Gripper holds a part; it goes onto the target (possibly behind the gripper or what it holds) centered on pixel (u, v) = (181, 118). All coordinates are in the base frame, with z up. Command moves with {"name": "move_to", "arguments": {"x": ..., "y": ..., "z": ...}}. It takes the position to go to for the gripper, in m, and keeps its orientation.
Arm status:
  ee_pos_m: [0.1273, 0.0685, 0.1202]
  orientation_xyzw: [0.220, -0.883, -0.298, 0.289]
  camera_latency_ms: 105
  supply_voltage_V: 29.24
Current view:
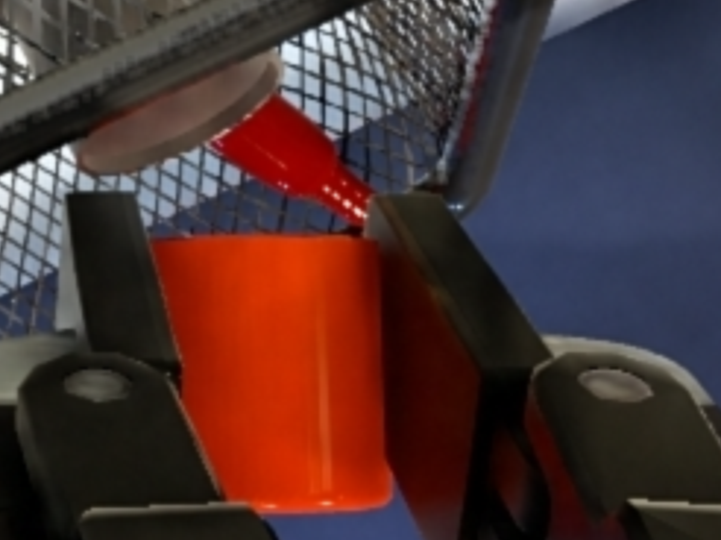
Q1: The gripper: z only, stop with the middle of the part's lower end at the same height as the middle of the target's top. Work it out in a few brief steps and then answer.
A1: Now at [0.1273, 0.0685, 0.1202]
Move by [0.0000, 0.0000, -0.0152]
x: 0.1273 + 0.0000 = 0.1273
y: 0.0685 + 0.0000 = 0.0685
z: 0.1202 - 0.0152 = 0.1050
=> {"name": "move_to", "arguments": {"x": 0.1273, "y": 0.0685, "z": 0.1050}}
